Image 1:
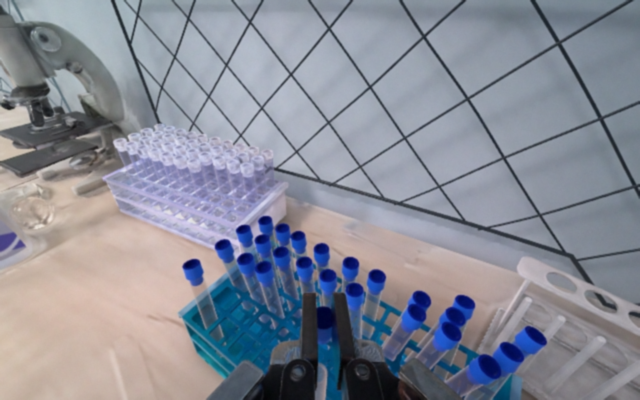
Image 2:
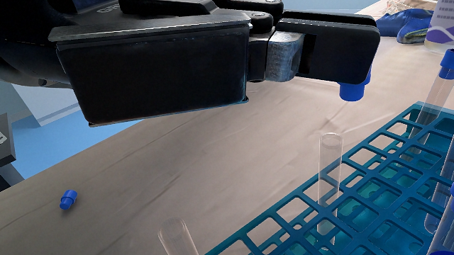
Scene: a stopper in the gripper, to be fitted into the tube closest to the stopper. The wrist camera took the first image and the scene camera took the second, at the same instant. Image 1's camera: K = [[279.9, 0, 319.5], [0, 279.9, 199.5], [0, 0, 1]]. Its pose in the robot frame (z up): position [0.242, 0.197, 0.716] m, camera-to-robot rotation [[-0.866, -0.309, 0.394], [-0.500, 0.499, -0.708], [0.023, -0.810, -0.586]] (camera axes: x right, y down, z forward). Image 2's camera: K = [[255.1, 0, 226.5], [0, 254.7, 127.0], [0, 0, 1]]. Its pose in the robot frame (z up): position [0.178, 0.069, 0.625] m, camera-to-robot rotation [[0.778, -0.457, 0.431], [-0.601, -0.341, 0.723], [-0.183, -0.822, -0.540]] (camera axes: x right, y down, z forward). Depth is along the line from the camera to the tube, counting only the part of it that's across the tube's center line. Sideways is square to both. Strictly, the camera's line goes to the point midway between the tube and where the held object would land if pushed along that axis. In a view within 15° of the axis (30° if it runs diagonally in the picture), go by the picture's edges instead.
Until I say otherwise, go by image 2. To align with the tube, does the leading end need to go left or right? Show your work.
Leading end at (351, 96), tube at (331, 139)
Gap along the axis ≈ 26.8 mm
Pushed straight in, it lands at (346, 142)
Its miss has a component of 15.9 px right
Scale that way ≈ 2.09 px/mm
Offset = 15.9 / 2.09 = 7.6 mm
So: Left
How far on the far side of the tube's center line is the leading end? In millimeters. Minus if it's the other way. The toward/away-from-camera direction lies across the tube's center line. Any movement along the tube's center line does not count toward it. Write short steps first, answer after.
Image 2: leading end at (351, 96), tube at (331, 139)
Image 1: leading end at (322, 336), tube at (317, 372)
Let g be the gap along the axis, d the offset away from image 2's camera, and s the offset to the right in image 2
s ≈ 7.6 mm
In image 2 it looks 19.9 mm out along the axis: 0.8 g + 0.6 d - 0.02 s = 19.9
In image 1 it looks 1.9 mm across the axis (right is positive): -1.0 d - 0.04 s = 1.9
Solving: g = 26.7 mm, d = -2.2 mm
So: -2.2
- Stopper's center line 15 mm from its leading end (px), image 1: (323, 321)
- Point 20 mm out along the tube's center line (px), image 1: (318, 356)
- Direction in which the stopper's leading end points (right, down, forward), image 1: [-0.03, 0.81, 0.58]
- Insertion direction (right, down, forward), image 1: [-0.02, 0.81, 0.59]
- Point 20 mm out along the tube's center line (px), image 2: (332, 106)
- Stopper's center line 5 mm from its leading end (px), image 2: (352, 86)
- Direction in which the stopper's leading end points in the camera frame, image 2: [0.18, 0.82, 0.55]
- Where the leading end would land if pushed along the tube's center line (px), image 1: (320, 359)
